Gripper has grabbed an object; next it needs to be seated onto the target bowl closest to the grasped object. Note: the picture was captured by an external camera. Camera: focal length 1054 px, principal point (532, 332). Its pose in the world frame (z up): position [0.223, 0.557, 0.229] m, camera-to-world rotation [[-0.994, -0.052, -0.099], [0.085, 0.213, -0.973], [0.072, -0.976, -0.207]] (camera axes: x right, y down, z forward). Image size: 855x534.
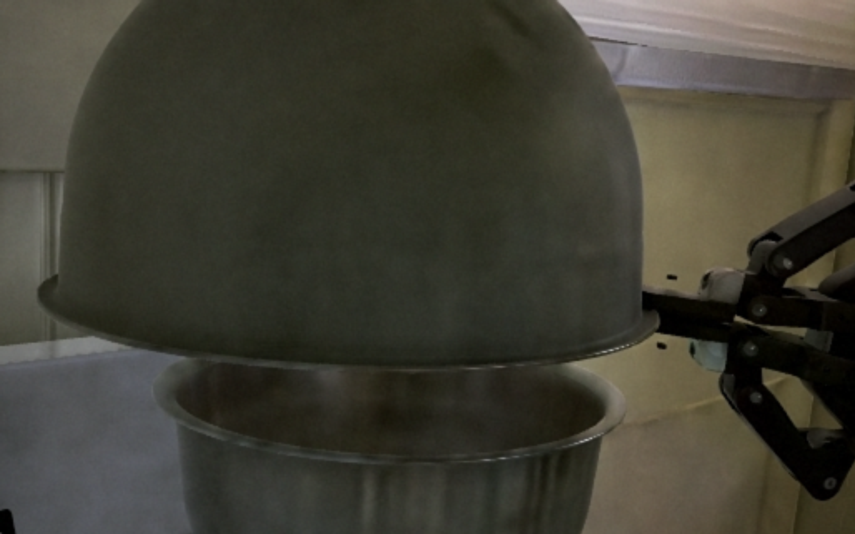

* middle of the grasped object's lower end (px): (362, 296)
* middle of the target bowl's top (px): (396, 383)
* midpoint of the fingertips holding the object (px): (633, 304)
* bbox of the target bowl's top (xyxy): [154, 332, 626, 460]
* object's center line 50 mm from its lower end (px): (367, 157)
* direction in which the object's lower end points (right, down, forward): [-0.07, 0.97, 0.22]
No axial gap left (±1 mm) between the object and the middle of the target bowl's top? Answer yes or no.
no
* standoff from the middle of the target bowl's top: 35.8 mm
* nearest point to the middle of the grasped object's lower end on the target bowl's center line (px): (400, 291)
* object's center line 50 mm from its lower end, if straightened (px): (367, 157)
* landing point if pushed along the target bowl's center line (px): (358, 391)
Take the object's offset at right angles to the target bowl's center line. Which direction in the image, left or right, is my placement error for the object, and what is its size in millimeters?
Left, 14.0 mm
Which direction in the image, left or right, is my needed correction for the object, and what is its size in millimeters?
Right, 14.0 mm
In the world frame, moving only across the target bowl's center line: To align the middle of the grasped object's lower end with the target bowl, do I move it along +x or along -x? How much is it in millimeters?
-x, 13.4 mm
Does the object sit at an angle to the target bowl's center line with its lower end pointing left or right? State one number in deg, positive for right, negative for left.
0
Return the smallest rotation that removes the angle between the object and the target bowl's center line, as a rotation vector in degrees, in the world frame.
[0, 0, 0]
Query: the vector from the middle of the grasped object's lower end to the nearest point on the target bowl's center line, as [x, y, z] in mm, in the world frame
[-13.4, -13.9, 0.0]
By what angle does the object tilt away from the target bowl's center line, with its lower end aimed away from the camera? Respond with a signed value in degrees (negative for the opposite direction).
0
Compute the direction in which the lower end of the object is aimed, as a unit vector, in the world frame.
[0.00, -0.01, -1.00]
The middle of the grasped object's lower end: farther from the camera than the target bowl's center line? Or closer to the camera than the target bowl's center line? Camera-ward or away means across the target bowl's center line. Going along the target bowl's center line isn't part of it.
closer
